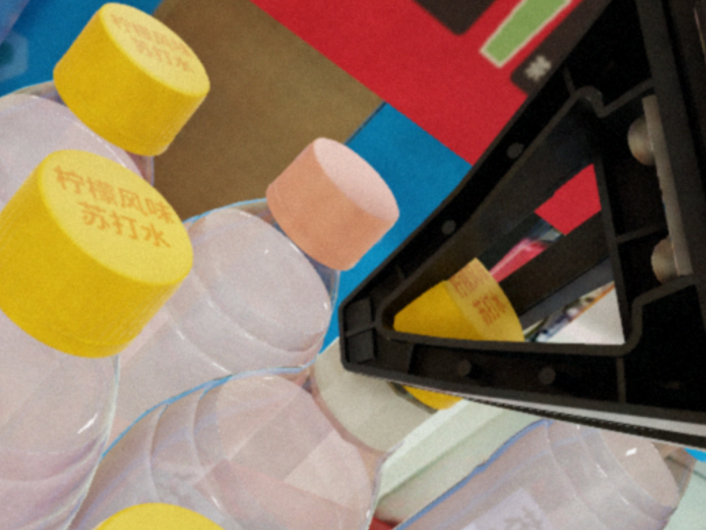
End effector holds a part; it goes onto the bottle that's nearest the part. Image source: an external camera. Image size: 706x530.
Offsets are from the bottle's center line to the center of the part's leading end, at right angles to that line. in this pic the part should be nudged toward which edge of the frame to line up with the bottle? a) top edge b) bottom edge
b
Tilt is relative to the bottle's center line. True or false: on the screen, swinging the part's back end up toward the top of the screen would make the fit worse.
False
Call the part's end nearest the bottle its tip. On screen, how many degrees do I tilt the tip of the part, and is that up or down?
5.8°, down
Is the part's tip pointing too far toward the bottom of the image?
No
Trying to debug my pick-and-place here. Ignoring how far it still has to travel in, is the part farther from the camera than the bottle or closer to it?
Farther
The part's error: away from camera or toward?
Away from the camera.
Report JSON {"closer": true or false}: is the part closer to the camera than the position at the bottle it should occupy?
{"closer": false}
